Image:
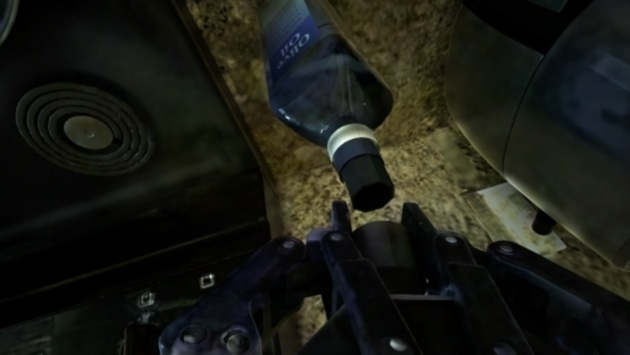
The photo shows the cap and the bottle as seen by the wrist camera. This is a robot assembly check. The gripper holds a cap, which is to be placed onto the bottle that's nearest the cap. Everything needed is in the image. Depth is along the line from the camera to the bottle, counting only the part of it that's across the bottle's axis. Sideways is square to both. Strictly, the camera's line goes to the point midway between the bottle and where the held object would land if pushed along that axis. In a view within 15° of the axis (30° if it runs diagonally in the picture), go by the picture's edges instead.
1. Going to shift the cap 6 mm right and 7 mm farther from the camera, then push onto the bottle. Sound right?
Not yet. Swing the cap's tail end 8° right and 14° farther from the camera, pivoting on its leading end. Then make that move, and push it straight on.
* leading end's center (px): (379, 245)
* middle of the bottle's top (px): (372, 197)
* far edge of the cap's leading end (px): (387, 266)
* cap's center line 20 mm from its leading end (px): (386, 280)
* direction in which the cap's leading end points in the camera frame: [0.03, -0.58, 0.82]
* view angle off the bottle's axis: 53°
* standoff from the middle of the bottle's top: 33 mm
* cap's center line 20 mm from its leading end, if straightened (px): (395, 284)
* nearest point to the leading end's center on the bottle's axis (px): (394, 247)
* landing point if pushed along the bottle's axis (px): (360, 194)
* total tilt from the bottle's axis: 16°
